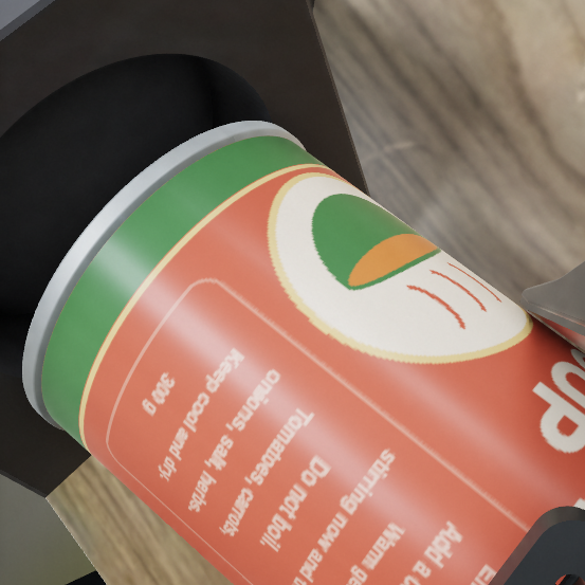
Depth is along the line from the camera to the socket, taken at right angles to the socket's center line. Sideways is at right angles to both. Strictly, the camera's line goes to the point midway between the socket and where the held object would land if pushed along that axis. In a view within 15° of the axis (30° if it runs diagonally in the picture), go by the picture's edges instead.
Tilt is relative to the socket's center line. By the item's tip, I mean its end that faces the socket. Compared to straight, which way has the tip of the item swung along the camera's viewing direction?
Toward the camera

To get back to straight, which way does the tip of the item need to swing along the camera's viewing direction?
Away from the camera

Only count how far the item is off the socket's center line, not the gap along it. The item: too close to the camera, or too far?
Too far

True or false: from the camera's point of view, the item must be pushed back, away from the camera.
False
